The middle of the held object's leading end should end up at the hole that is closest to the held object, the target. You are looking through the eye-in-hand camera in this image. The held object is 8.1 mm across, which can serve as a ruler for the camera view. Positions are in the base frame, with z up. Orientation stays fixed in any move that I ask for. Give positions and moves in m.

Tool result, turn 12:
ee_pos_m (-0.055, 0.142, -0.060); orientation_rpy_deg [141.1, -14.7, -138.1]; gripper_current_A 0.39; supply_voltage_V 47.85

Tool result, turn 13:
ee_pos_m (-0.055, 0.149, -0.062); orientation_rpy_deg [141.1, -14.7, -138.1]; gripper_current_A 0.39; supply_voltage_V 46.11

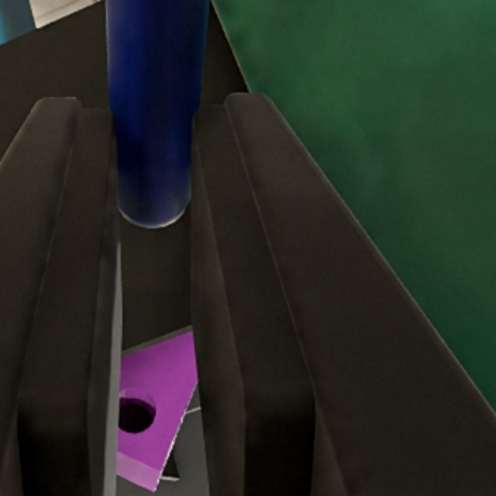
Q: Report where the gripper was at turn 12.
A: (-0.055, 0.142, -0.060)
